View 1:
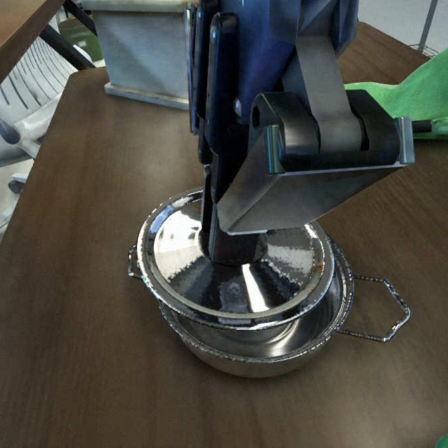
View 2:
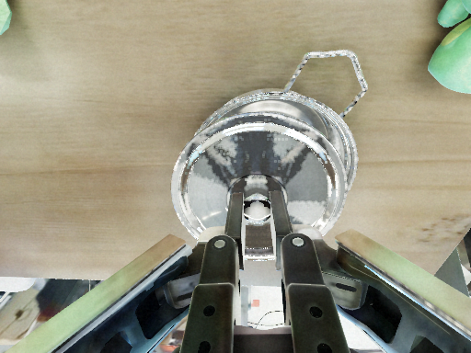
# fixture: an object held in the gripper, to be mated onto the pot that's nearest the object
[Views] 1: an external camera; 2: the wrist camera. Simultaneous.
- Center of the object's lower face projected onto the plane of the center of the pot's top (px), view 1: (232, 259)
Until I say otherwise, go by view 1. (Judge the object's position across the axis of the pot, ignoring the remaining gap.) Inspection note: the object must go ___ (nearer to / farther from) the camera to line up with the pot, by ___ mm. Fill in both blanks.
Nearer to, 6 mm
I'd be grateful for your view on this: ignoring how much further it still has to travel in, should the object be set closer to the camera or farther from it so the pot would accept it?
closer
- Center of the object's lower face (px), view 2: (256, 197)
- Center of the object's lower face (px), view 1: (231, 245)
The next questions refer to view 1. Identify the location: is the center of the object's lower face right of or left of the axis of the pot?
Left
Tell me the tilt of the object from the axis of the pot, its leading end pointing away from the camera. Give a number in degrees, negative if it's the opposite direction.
-0.8
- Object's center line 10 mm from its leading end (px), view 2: (257, 207)
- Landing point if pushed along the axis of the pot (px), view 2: (256, 185)
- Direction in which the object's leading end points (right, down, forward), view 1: [0.03, 0.76, 0.65]
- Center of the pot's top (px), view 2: (269, 176)
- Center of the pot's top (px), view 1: (248, 268)
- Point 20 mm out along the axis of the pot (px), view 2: (271, 198)
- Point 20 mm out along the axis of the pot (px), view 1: (247, 242)
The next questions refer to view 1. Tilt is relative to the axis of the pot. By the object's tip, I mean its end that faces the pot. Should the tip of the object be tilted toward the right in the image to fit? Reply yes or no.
yes
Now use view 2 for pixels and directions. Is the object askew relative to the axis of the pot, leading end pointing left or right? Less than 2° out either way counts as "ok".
ok
